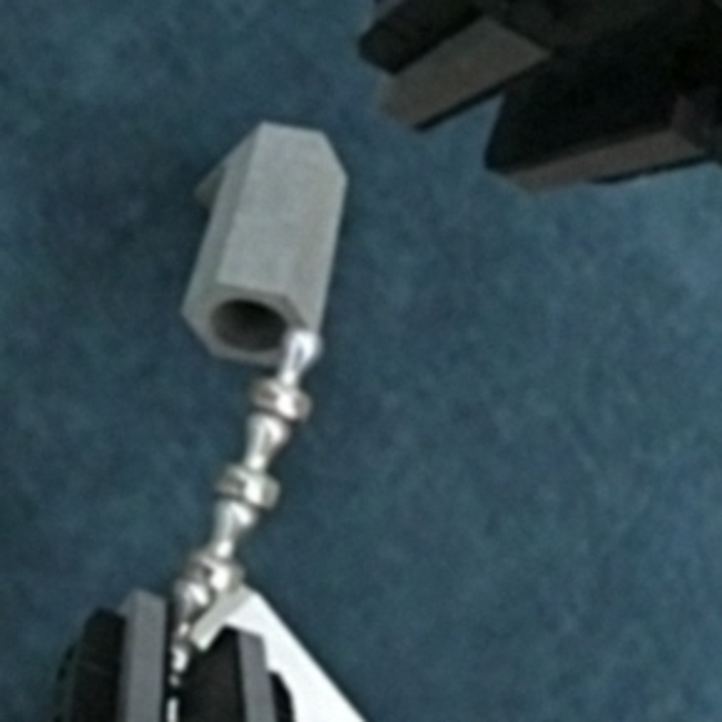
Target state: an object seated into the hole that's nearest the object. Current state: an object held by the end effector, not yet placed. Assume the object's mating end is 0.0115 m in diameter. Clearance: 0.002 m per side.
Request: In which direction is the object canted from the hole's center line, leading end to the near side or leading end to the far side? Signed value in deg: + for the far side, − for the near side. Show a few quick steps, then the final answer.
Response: If it were straight, the object would be seen about 52° from end-on
It's seen about 77° from end-on
Its rear end leans 77 - 52 = 25° to the far side, so its leading end points to the near side
Answer: -25

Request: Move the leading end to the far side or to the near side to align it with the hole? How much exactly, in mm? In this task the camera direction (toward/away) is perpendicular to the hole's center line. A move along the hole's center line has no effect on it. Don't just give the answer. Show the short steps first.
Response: Leading end at (305, 331), hole at (248, 326)
Gap along the axis ≈ 2.4 mm
Pushed straight in, it lands at (307, 321)
Its miss has a component of 17.6 px to the near side
Scale that way ≈ 3.39 px/mm
Offset = 17.6 / 3.39 = 5.2 mm
Answer: Far side, 5.2 mm

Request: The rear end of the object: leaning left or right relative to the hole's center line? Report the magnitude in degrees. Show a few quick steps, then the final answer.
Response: Leading end at (305, 331)
50 mm back along its center line: (201, 592)
If it were straight, that would be at (252, 584)
The difference has a component of 45.8 px left
At about 6.17 px/mm, that's 45.8 / 6.17 = 7.4 mm
Its rear end leans asin(7.4 / 50) = 9° that way, so its leading end points right
Answer: Left, 9 deg

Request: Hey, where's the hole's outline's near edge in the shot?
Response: (253, 300)

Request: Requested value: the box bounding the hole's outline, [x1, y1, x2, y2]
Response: [208, 298, 289, 352]

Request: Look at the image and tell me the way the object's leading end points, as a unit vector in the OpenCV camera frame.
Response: [0.38, -0.89, 0.25]

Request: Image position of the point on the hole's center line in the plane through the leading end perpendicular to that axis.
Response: (246, 336)

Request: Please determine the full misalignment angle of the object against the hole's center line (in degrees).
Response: 27 deg
